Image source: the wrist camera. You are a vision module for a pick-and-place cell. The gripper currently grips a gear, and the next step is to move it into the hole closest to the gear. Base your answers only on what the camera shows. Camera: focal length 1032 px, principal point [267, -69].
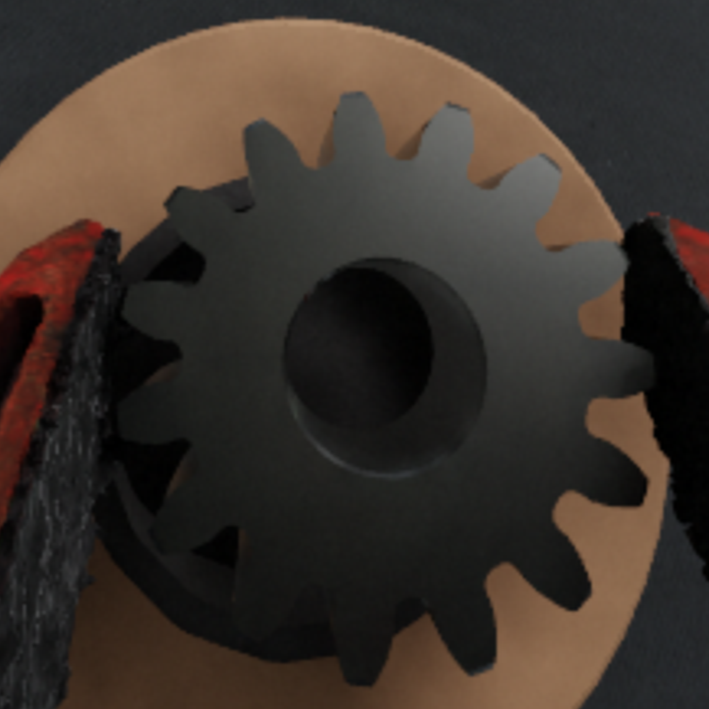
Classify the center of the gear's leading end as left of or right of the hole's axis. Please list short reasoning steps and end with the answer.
Leading end at [357, 346], hole at [303, 400]
Gap along the axis ≈ 11.8 mm
Pushed straight in, it lands at [335, 333]
Its miss has a component of 32.8 px right
Scale that way ≈ 8.99 px/mm
Offset = 32.8 / 8.99 = 3.6 mm
So: right
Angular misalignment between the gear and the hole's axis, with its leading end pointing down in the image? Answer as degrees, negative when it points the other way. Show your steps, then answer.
Leading end at [357, 346]
20 mm back along its center line: [378, 360]
If it were straight, that would be at [407, 376]
The difference has a component of 17.0 px up in the image
At about 13.21 px/mm, that's 17.0 / 13.21 = 1.3 mm
Its rear end leans asin(1.3 / 20) = 4° that way, so its leading end points down in the image
So: 4
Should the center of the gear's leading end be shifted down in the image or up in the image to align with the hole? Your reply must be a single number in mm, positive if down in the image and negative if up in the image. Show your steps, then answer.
Leading end at [357, 346], hole at [303, 400]
Gap along the axis ≈ 11.8 mm
Pushed straight in, it lands at [335, 333]
Its miss has a component of 66.5 px up in the image
Scale that way ≈ 9.79 px/mm
Offset = 66.5 / 9.79 = 6.8 mm
So: 6.8
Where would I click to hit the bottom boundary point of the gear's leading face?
[363, 591]
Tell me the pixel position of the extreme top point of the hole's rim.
[301, 195]
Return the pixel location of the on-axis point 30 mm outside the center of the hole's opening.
[360, 465]
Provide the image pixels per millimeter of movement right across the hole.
9.1
